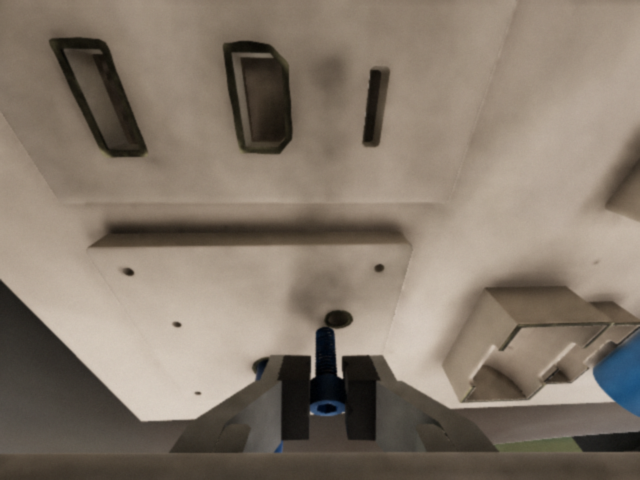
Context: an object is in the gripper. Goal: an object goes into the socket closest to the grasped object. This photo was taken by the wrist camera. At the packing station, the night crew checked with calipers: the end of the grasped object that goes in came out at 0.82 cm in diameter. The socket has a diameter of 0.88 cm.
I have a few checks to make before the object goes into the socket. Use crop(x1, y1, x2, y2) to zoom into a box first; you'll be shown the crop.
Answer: crop(240, 270, 390, 420)
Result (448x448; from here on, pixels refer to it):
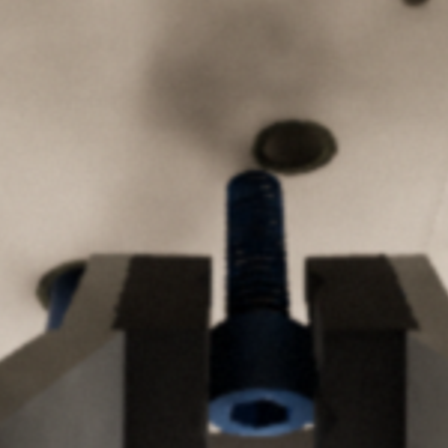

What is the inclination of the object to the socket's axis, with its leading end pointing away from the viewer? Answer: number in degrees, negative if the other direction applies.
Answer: -1

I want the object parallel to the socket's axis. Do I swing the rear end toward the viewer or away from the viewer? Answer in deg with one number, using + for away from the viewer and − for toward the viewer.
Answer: -1

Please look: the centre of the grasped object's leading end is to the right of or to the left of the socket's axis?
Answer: Left

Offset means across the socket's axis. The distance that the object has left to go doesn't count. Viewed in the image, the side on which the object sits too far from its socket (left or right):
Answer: Left

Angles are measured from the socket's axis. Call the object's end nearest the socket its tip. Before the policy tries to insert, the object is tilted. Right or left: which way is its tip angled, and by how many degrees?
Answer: Right, 2 degrees

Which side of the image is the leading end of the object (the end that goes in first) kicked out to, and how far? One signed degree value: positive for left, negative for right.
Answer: -2°

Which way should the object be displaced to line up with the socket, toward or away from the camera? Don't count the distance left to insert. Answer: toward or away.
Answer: toward

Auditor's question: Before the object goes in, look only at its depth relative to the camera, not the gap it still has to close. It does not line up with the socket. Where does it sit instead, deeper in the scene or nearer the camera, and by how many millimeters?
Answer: Deeper in the scene, 3.6 mm
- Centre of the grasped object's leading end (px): (254, 187)
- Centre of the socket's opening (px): (294, 148)
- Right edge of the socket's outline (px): (324, 145)
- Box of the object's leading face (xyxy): [225, 169, 282, 204]
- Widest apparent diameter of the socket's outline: 61 px
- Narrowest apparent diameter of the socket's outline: 39 px
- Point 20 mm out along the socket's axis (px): (311, 286)
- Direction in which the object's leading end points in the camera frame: [-0.01, -0.56, 0.83]
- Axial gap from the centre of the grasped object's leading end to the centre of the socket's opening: 3.2 mm
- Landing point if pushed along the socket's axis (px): (252, 168)
